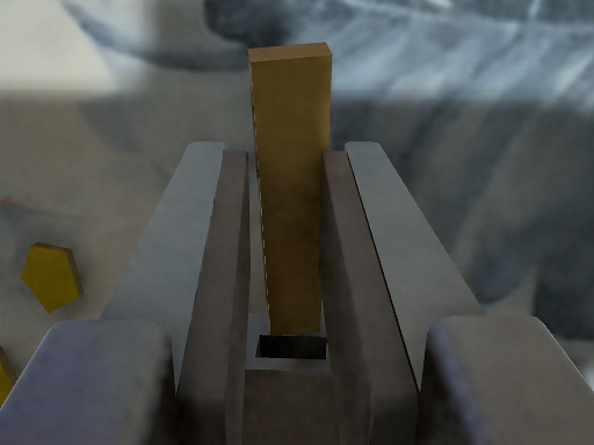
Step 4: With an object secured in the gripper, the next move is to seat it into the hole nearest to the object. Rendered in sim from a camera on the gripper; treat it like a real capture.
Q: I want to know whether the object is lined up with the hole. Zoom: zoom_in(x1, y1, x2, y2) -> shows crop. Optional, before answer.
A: zoom_in(200, 130, 460, 390)
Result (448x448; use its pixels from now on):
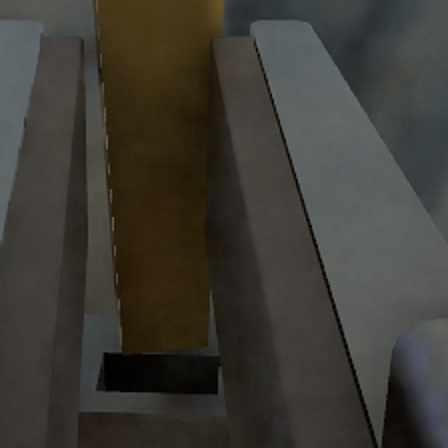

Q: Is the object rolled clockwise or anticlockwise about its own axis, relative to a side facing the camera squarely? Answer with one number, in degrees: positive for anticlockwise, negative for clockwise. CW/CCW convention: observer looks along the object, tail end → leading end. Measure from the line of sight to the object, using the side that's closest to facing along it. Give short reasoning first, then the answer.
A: Across its leading end, its midline runs from (120, 343) to (204, 332)
Square to the camera, that would run from (119, 338) to (205, 337)
So it's rolled about 9° anticlockwise
Final answer: 9

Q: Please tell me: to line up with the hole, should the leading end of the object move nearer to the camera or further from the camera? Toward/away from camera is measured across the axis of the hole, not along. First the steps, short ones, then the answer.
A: Leading end at (162, 337), hole at (158, 373)
Gap along the axis ≈ 0.6 mm
Pushed straight in, it lands at (162, 343)
Its miss has a component of 29.6 px further from the camera
Scale that way ≈ 6.78 px/mm
Offset = 29.6 / 6.78 = 4.4 mm
Final answer: nearer

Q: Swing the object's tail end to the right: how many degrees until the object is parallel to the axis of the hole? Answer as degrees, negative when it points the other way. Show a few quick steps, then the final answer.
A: Leading end at (162, 337)
30 mm back along its center line: (159, 65)
If it were straight, that would be at (155, 31)
The difference has a component of 3.0 px to the right
At about 12.89 px/mm, that's 3.0 / 12.89 = 0.2 mm
Its tail end leans asin(0.2 / 30) = 0° that way
Final answer: 0

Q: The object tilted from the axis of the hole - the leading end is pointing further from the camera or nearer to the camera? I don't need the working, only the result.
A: further

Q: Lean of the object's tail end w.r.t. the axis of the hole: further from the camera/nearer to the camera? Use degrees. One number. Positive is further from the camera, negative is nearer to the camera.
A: -11

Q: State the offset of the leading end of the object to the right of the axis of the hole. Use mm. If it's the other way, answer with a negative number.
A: 0.4

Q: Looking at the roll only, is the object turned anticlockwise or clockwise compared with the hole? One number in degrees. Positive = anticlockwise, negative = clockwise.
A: 14

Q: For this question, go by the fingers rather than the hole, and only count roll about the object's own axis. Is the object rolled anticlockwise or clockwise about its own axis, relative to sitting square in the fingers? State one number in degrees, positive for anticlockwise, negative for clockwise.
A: 8
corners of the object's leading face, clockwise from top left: (117, 329), (200, 318), (208, 346), (122, 358)
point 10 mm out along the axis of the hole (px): (156, 278)
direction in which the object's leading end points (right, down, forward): [0.01, 0.78, 0.62]
